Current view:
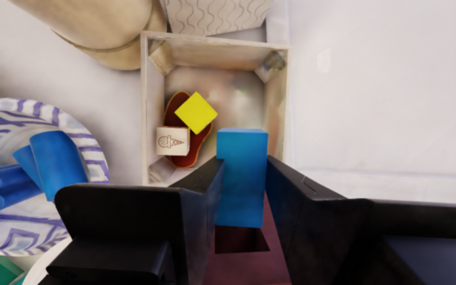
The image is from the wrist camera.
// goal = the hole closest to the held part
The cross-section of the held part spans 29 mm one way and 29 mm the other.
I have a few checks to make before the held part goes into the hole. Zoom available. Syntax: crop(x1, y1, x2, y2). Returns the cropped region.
crop(140, 75, 350, 285)
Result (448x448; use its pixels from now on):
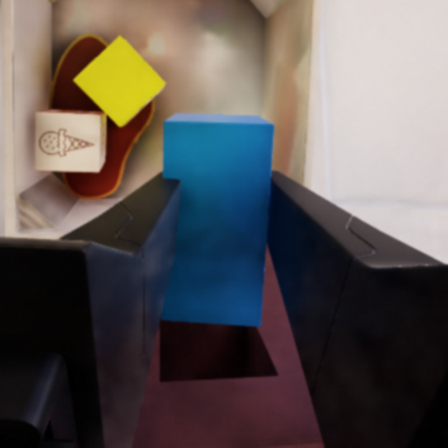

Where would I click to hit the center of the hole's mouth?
[211, 339]

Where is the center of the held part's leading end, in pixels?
[210, 294]

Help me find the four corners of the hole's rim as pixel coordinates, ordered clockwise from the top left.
[159, 311], [248, 308], [278, 375], [159, 382]

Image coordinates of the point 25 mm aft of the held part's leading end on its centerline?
[213, 223]

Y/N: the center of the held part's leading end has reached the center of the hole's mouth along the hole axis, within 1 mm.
no

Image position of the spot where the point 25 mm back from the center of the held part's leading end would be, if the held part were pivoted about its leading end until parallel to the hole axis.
[212, 221]

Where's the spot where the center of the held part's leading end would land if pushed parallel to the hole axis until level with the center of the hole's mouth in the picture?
[209, 335]

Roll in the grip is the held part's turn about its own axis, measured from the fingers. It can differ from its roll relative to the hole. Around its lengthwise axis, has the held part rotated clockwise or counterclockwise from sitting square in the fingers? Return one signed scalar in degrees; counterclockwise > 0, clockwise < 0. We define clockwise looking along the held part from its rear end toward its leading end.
-3

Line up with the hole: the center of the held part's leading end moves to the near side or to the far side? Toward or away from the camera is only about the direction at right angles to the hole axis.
near side

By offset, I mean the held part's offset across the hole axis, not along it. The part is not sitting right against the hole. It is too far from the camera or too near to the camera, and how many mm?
Too far from the camera, by 1.6 mm.

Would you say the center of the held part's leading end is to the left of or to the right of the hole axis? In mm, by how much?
0.4 mm left

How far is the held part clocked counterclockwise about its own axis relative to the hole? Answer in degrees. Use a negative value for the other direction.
-9

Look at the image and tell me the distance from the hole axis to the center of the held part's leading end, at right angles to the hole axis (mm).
1.7
